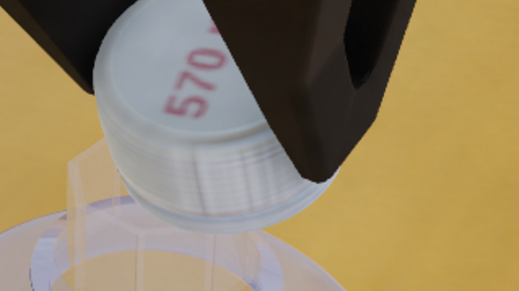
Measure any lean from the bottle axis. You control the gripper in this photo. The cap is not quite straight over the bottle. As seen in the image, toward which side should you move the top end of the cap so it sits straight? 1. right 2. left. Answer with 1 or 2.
1

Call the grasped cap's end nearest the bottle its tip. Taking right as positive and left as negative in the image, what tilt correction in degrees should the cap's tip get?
-10°

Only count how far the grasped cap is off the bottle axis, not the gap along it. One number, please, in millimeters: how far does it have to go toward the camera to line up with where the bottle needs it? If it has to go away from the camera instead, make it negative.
-2.0 mm

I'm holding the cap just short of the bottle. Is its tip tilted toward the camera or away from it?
Away from the camera.

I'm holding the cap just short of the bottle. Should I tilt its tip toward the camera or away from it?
Toward the camera.

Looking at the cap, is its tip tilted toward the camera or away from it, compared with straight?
away

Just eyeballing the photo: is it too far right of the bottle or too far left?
It's too far right.
